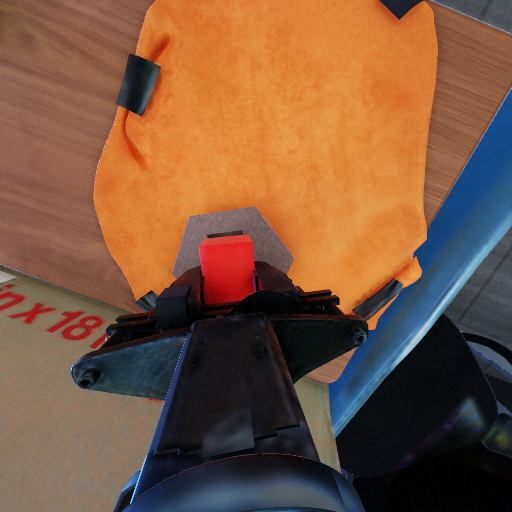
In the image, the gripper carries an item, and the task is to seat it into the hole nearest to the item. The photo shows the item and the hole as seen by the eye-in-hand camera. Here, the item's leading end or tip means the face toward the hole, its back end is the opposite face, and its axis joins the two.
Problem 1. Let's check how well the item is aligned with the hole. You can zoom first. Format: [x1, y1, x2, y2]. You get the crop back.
[160, 210, 300, 350]
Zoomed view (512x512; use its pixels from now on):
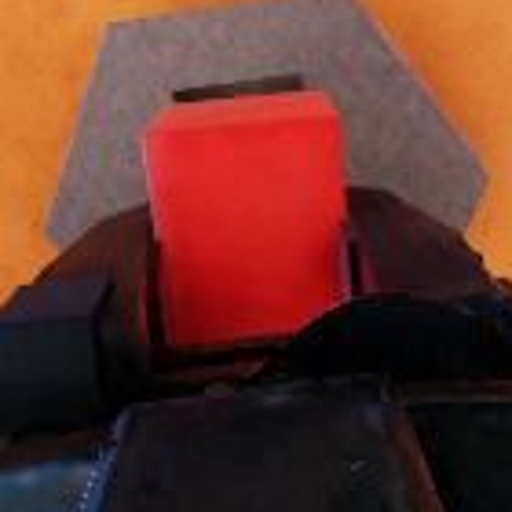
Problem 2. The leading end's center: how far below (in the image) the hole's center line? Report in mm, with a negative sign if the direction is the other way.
-0.5
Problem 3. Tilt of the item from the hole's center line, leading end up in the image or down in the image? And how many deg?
0 degrees
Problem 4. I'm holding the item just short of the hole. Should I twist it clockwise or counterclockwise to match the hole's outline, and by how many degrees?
Counterclockwise, 4 degrees.
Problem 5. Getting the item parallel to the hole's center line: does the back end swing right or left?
left
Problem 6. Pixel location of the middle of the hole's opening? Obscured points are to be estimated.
x=258, y=207
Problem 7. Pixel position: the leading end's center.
x=261, y=244
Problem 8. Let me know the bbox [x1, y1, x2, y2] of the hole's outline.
[171, 72, 340, 330]
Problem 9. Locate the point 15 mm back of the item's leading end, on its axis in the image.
x=262, y=272
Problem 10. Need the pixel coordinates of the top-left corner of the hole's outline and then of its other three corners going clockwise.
x=171, y=91, x=301, y=72, x=340, y=317, x=219, y=330
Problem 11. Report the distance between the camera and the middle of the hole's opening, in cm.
16.6 cm
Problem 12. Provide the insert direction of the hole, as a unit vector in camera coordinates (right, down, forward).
[0.07, -0.23, 0.97]
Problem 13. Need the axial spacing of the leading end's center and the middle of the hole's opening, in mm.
25.8
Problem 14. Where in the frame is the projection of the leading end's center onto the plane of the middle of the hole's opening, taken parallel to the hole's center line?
x=283, y=206
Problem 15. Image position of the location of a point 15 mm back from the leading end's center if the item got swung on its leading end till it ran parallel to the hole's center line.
x=245, y=272
